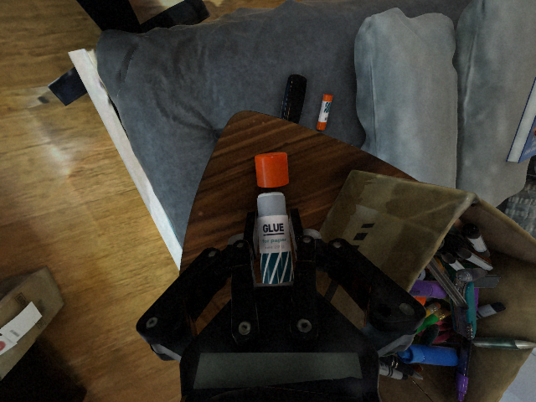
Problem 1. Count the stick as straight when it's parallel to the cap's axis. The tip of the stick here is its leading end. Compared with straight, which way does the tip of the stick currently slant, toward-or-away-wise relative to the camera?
Away from the camera
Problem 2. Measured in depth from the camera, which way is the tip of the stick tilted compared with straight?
Away from the camera
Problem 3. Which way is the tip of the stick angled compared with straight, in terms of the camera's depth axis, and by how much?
Away from the camera, 26°
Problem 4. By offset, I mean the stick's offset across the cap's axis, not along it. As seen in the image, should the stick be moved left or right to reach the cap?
Right
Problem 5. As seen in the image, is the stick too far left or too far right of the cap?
Too far left
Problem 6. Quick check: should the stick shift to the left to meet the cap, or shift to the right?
It should shift to the right.
